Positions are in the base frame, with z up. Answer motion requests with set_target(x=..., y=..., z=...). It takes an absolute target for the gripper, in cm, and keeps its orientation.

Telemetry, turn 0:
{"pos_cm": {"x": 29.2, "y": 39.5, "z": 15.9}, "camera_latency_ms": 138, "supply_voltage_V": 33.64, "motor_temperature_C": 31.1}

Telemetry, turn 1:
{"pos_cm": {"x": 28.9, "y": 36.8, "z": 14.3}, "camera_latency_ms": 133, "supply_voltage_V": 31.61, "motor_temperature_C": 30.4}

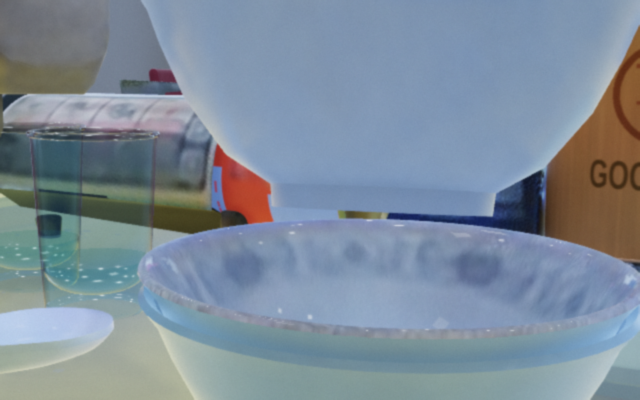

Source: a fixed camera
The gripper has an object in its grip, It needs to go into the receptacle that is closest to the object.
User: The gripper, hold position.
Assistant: set_target(x=28.9, y=36.8, z=14.3)

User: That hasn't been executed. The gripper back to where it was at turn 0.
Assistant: set_target(x=29.2, y=39.5, z=15.9)

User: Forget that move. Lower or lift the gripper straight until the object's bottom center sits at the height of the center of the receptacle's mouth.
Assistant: set_target(x=28.9, y=36.8, z=13.1)
